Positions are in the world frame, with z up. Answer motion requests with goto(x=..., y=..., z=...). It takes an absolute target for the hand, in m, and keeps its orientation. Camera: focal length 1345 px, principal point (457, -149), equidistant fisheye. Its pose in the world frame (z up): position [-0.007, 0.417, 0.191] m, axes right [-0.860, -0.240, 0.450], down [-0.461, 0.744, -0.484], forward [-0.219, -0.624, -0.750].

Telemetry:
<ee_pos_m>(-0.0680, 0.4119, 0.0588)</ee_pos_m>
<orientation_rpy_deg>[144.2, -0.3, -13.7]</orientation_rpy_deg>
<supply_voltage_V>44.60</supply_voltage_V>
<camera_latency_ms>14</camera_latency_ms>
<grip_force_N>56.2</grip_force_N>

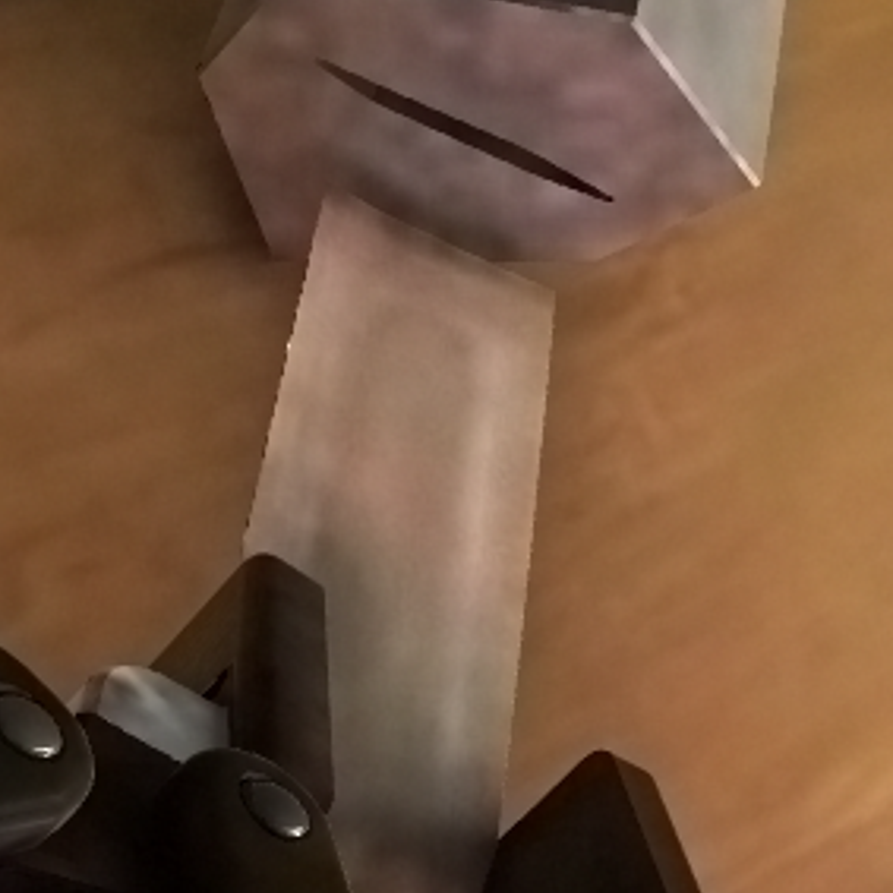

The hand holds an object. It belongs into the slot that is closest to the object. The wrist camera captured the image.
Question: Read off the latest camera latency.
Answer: 14 ms
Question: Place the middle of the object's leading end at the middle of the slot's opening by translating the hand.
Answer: goto(x=-0.0581, y=0.4094, z=0.0830)
